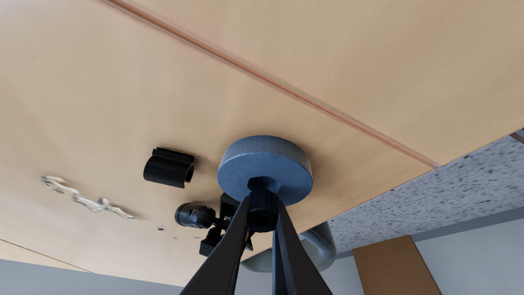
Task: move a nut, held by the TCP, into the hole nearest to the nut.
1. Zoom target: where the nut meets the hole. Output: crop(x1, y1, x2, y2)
crop(220, 160, 320, 260)
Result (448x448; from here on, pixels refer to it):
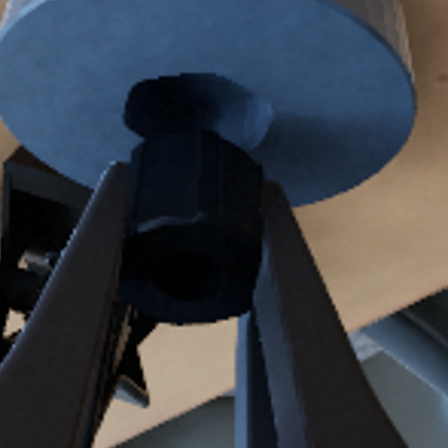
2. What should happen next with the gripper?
Tilt the nut's tail end 2° left and 16° farther from the camera, pivoting on its leading end. Move the nut 5 mm closer to the camera. Then slide it straight in.
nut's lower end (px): (192, 180)
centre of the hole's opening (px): (196, 117)
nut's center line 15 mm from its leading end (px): (188, 271)
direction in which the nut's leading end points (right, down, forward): [0.04, -0.48, 0.88]
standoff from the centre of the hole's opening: 8 mm
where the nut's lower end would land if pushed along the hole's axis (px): (197, 134)
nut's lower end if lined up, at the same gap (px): (192, 164)
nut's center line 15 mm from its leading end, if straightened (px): (182, 287)
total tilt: 16°
